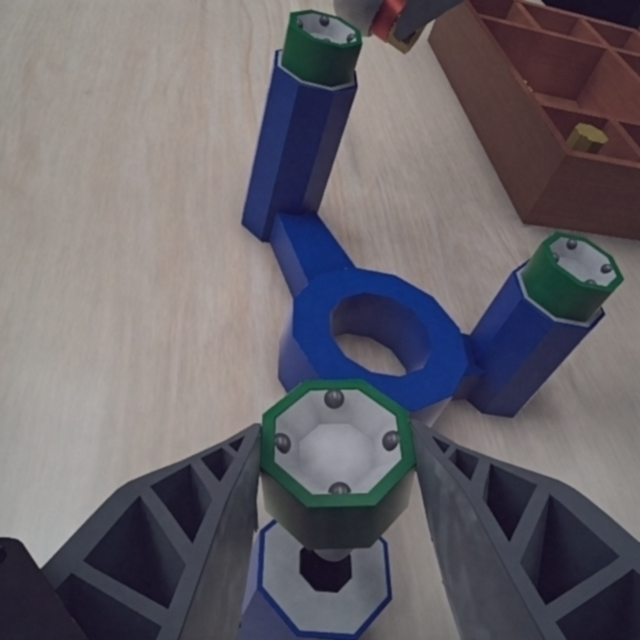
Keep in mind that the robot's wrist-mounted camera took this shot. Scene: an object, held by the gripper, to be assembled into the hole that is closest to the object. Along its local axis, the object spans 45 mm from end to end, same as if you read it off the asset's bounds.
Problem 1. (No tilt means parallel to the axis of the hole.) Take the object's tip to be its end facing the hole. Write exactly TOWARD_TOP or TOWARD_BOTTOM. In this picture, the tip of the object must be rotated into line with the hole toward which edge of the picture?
TOWARD_TOP

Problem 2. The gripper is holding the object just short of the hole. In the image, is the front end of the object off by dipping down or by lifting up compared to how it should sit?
down

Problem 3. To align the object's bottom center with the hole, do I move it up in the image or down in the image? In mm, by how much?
Down, 0.6 mm

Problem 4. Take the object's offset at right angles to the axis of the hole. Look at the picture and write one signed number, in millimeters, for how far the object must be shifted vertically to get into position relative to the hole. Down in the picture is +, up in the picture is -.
+0.6 mm

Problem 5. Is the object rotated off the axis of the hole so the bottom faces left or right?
Right

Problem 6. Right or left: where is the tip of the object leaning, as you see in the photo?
right

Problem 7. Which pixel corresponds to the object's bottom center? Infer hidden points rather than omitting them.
(332, 542)

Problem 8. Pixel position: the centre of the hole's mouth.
(325, 564)

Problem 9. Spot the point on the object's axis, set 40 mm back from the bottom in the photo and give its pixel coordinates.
(336, 451)

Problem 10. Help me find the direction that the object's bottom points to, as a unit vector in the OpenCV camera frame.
[0.00, 0.72, 0.69]

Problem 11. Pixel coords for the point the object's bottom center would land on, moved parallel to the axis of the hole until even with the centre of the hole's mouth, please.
(320, 561)

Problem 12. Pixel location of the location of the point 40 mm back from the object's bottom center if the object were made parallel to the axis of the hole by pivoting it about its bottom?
(386, 464)
